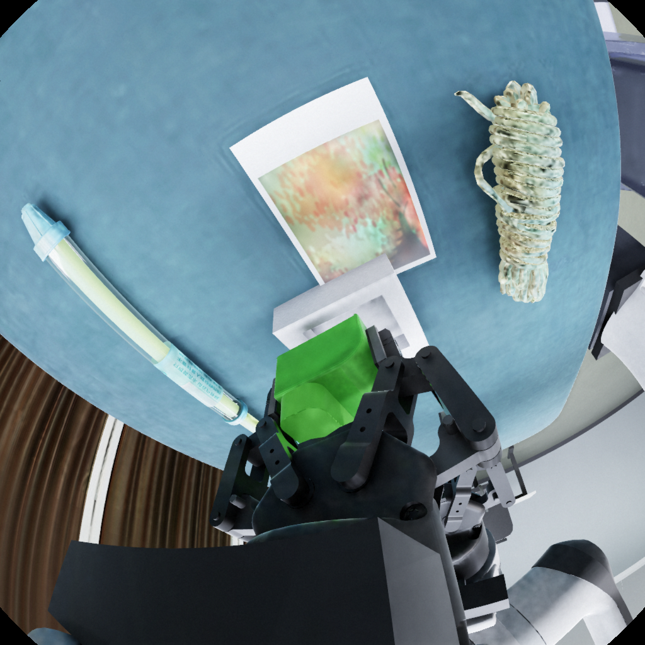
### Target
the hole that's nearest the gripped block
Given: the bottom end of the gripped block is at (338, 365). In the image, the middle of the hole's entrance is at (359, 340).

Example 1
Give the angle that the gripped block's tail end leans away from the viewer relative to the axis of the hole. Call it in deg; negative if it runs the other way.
-11
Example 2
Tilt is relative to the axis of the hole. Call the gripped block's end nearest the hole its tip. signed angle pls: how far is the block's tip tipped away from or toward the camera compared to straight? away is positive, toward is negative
+11°
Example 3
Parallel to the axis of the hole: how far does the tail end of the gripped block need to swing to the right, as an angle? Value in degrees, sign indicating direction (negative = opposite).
-1
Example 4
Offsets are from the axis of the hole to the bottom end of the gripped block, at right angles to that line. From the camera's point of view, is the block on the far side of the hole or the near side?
The near side
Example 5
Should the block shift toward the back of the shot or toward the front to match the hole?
Toward the back
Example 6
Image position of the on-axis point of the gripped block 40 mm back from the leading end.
(345, 408)
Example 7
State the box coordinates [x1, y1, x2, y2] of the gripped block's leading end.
[275, 312, 395, 407]
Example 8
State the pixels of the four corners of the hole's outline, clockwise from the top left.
(302, 333), (382, 294), (410, 346), (342, 375)
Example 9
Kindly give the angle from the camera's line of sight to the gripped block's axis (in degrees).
41 degrees
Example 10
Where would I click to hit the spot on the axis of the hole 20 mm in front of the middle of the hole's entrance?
(364, 359)
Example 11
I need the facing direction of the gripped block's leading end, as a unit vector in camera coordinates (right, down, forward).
[-0.06, -0.53, 0.84]
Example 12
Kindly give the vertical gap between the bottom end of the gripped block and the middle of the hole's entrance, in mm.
27.9 mm
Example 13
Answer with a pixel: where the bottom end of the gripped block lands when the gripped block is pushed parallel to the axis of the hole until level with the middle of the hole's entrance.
(334, 337)
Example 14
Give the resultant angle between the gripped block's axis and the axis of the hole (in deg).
11 degrees
